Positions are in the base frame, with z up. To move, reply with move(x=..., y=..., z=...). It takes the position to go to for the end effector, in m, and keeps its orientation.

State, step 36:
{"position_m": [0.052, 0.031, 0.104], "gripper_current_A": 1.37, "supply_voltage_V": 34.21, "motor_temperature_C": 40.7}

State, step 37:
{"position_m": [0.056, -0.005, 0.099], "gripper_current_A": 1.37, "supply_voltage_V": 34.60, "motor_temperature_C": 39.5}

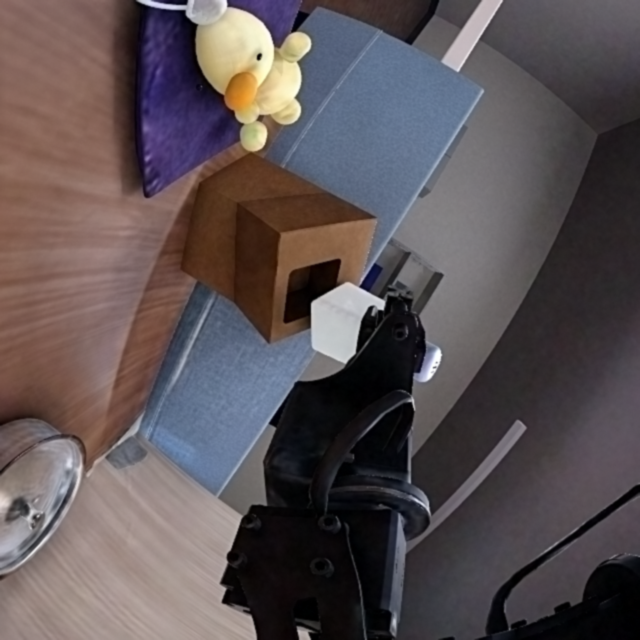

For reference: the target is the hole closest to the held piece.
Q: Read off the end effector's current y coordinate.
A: -0.005 m
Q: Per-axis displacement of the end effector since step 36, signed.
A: [0.004, -0.036, -0.005]
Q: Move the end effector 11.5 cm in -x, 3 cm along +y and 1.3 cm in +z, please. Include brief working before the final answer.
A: Now at [0.056, -0.005, 0.099]
Move by [-0.115, 0.030, 0.013]
x: 0.056 - 0.115 = -0.059
y: -0.005 + 0.030 = 0.025
z: 0.099 + 0.013 = 0.112
=> move(x=-0.059, y=0.025, z=0.112)
